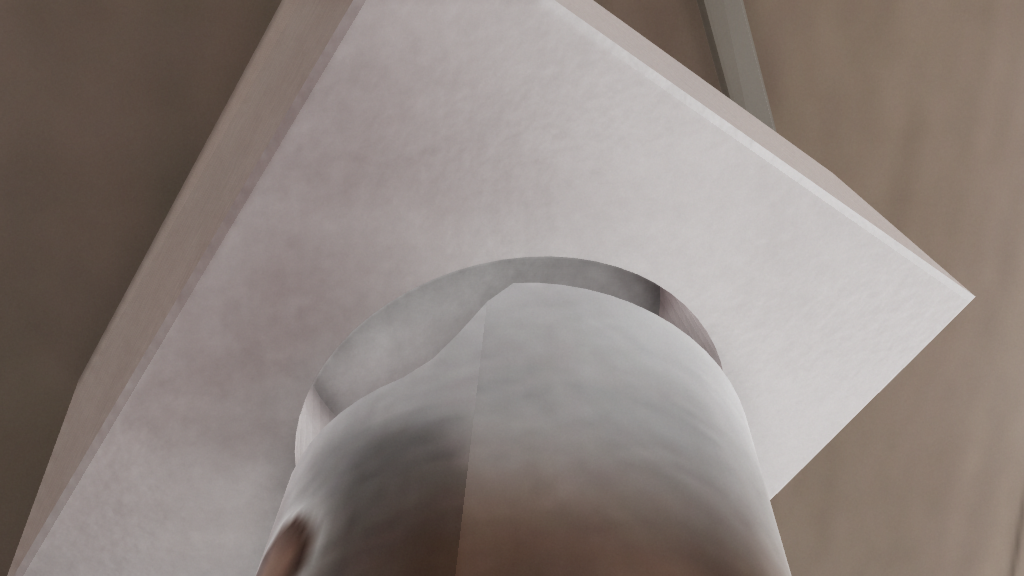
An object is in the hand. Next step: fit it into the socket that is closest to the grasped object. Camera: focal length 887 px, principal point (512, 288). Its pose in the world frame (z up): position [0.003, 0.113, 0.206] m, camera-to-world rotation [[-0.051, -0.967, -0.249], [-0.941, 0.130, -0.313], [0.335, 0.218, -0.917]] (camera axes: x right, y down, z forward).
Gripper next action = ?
Swing the object's rear end 12° right and 3° away from the camera, pivoting on its leading end. Move the object 3 mm away from the camera. Then push it straight in.
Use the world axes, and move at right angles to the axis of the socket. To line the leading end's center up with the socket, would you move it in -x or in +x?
-x
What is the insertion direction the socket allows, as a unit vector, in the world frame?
[0.31, -0.16, -0.94]
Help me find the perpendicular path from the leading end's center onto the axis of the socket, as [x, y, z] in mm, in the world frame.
[-3.3, -0.5, -1.0]
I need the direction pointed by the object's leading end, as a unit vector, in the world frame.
[0.29, -0.37, -0.88]
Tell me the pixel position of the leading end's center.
(528, 469)
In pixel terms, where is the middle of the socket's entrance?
(518, 445)
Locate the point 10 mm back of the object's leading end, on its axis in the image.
(526, 520)
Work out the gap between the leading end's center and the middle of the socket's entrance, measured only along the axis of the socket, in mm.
9
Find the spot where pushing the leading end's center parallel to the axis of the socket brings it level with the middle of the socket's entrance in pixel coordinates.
(516, 428)
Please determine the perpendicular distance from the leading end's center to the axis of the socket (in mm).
3
